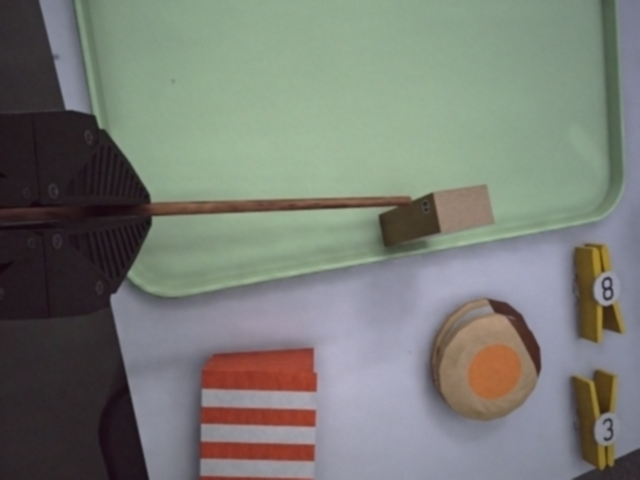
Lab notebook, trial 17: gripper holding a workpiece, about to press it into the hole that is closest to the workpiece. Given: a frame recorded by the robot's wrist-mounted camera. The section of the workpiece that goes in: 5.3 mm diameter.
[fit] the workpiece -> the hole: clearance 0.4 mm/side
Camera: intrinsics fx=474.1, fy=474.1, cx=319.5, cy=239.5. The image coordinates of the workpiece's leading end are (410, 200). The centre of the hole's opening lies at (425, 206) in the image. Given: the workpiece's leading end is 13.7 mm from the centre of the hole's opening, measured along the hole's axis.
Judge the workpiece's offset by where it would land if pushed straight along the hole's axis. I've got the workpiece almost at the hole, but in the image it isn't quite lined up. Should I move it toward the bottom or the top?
bottom
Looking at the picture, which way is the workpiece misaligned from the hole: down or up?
Up
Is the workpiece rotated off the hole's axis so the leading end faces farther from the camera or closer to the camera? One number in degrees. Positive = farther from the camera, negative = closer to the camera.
1
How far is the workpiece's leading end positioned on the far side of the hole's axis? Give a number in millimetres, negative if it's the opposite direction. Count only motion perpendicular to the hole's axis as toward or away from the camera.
-8.6
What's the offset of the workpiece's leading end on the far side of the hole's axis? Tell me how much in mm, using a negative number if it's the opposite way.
-8.6
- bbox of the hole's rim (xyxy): [422, 201, 428, 212]
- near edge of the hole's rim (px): (428, 206)
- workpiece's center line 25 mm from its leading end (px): (365, 202)
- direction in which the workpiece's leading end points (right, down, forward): [0.95, -0.06, 0.32]
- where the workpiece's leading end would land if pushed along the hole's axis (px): (433, 197)
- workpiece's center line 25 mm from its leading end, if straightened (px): (366, 207)
